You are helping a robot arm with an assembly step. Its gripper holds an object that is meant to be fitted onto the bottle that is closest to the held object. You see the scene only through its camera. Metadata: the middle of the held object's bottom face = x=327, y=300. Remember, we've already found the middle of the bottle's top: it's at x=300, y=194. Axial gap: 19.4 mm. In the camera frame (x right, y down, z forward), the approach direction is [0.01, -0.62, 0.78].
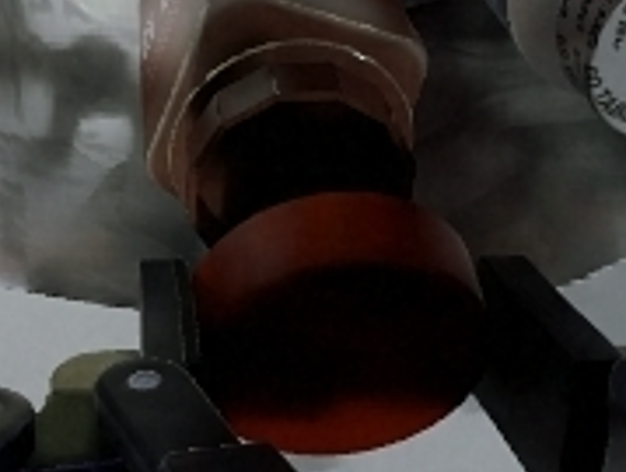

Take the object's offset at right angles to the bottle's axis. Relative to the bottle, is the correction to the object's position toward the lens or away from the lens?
Toward the lens
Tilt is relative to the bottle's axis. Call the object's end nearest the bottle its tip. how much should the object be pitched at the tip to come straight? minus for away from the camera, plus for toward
-5°
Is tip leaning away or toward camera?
toward
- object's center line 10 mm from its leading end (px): x=337, y=347
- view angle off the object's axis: 45°
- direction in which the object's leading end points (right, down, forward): [0.01, -0.69, 0.72]
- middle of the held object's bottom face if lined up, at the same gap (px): x=318, y=263
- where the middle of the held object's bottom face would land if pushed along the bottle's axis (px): x=309, y=229
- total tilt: 5°
